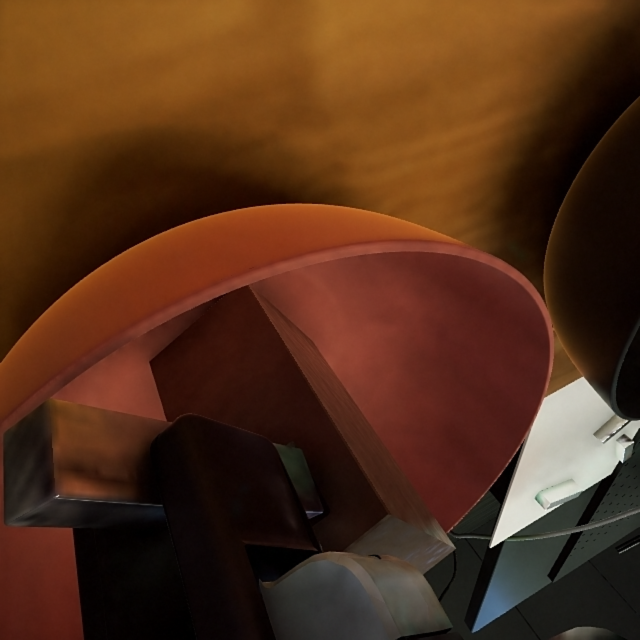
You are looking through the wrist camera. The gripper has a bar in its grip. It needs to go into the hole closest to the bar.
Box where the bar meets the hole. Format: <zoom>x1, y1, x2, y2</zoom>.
<zoom>110, 290, 460, 640</zoom>
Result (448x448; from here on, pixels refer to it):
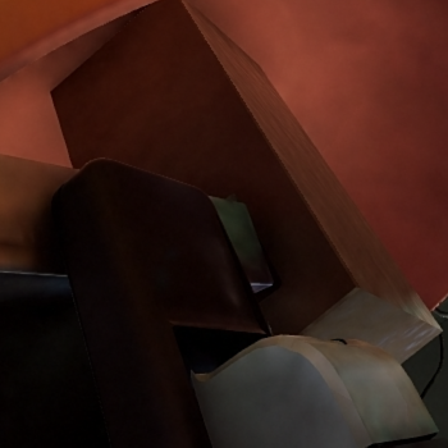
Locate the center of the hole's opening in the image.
[224, 262]
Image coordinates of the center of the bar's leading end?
[238, 254]
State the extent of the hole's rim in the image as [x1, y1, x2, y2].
[172, 191, 283, 341]
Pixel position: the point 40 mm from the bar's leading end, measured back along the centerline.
[45, 235]
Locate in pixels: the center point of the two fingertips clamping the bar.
[87, 235]
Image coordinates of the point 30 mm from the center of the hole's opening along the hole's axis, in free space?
[105, 211]
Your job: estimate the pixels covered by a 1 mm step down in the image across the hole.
6.2
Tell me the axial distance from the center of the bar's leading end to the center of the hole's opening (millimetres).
3.6 mm
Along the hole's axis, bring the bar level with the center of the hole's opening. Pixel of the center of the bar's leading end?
[249, 259]
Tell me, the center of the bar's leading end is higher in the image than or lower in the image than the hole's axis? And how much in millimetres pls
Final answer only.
higher, 2.0 mm
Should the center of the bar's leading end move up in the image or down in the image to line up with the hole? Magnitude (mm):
down, 2.0 mm
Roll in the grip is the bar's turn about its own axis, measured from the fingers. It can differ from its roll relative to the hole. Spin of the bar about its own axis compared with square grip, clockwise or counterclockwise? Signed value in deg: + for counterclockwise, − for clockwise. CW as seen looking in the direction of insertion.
-10
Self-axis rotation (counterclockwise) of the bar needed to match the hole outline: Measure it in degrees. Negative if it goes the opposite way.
12
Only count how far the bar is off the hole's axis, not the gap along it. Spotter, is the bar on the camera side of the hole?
Yes
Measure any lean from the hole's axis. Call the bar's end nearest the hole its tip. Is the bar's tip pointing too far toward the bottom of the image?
No
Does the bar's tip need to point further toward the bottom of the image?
Yes
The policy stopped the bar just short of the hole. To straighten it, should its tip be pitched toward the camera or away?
Its tip should be pitched toward the camera.
